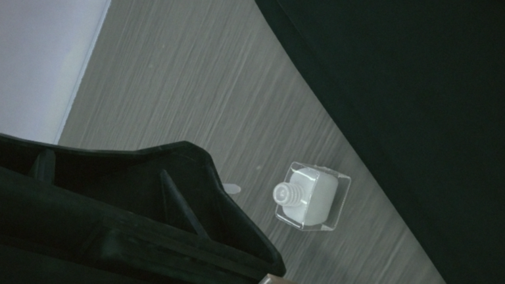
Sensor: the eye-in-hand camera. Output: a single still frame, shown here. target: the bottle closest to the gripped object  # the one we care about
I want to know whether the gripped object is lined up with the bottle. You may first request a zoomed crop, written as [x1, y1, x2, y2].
[200, 150, 310, 260]
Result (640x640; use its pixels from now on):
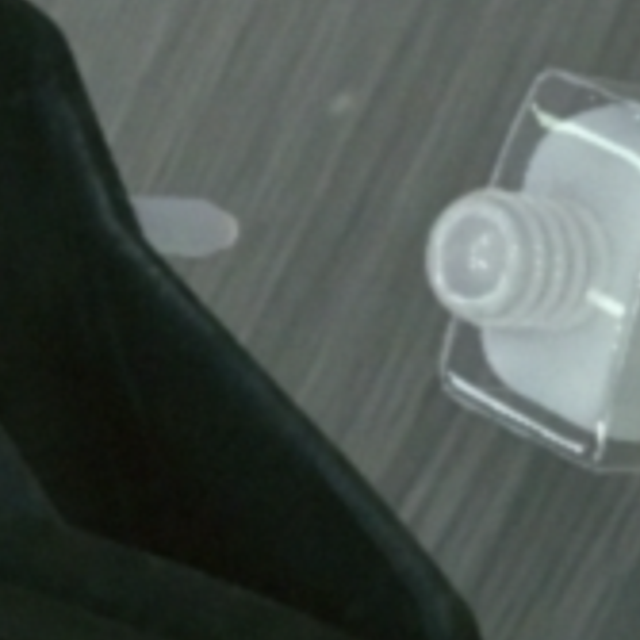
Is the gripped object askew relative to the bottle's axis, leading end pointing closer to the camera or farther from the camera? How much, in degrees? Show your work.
Leading end at [227, 230]
10 mm back along its center line: [138, 222]
If it were straight, that would be at [132, 221]
The difference has a component of 5.6 px closer to the camera
At about 9.27 px/mm, that's 5.6 / 9.27 = 0.6 mm
Its rear end leans asin(0.6 / 10) = 3° that way, so its leading end points farther from the camera
Answer: farther, 3 degrees
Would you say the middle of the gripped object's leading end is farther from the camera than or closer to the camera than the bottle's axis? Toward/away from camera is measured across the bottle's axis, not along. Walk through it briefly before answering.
Leading end at [227, 230], bottle at [469, 256]
Gap along the axis ≈ 32.6 mm
Pushed straight in, it lands at [497, 256]
Its miss has a component of 27.9 px closer to the camera
Scale that way ≈ 9.05 px/mm
Offset = 27.9 / 9.05 = 3.1 mm
Answer: closer
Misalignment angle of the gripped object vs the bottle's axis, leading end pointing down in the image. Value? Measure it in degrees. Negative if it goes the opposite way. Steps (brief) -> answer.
Leading end at [227, 230]
10 mm back along its center line: [138, 222]
If it were straight, that would be at [132, 221]
The difference has a component of 0.1 px down in the image
At about 13.58 px/mm, that's 0.1 / 13.58 = 0.0 mm
Its rear end leans asin(0.0 / 10) = 0° that way
Answer: 0
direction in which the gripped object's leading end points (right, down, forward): [0.64, 0.14, 0.76]
